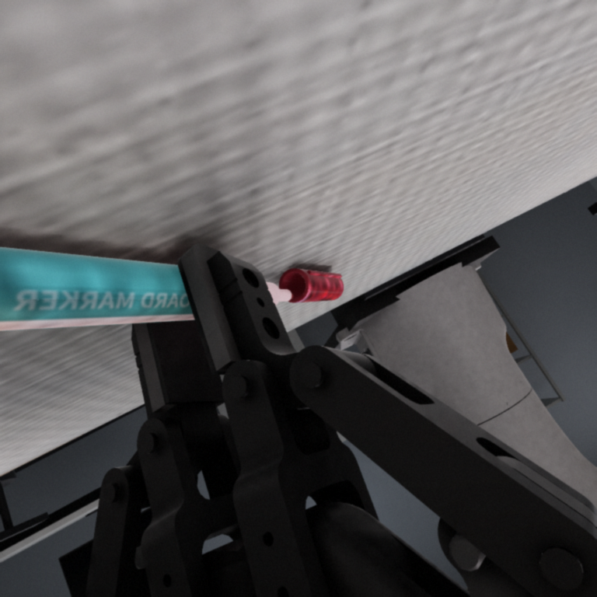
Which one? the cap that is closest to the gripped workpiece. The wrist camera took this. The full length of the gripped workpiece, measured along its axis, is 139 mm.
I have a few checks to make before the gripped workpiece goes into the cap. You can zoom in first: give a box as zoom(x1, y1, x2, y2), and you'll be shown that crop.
zoom(240, 240, 340, 340)
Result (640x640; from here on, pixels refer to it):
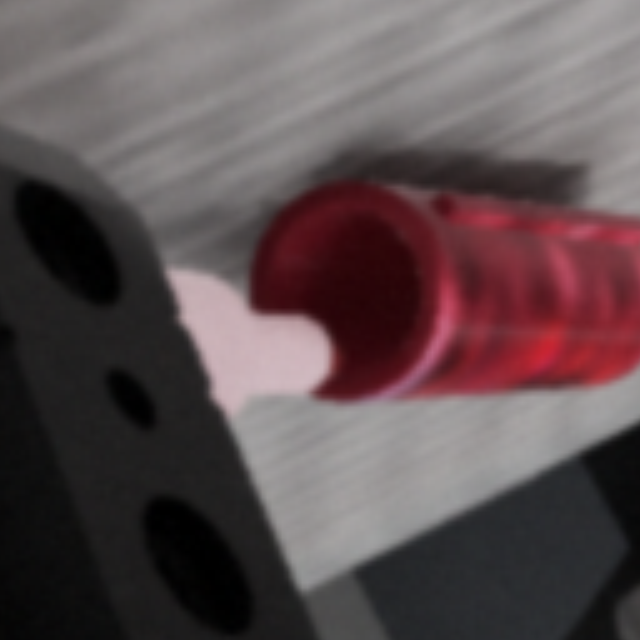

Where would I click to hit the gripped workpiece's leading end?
(331, 355)

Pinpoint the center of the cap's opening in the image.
(342, 291)

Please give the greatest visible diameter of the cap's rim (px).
167 px

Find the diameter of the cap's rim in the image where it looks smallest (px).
147 px

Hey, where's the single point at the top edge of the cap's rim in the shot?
(344, 207)

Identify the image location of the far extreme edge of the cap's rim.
(269, 290)

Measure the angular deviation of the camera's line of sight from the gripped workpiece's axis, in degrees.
28 degrees

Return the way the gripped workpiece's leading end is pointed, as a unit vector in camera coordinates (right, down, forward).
[0.45, 0.00, 0.89]

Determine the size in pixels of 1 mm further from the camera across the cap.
12.8

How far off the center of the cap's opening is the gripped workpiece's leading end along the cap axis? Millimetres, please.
2.1 mm

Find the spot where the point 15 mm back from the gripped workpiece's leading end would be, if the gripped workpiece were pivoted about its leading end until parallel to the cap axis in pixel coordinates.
(222, 356)

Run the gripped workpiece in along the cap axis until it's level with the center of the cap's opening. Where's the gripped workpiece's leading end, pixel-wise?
(345, 355)
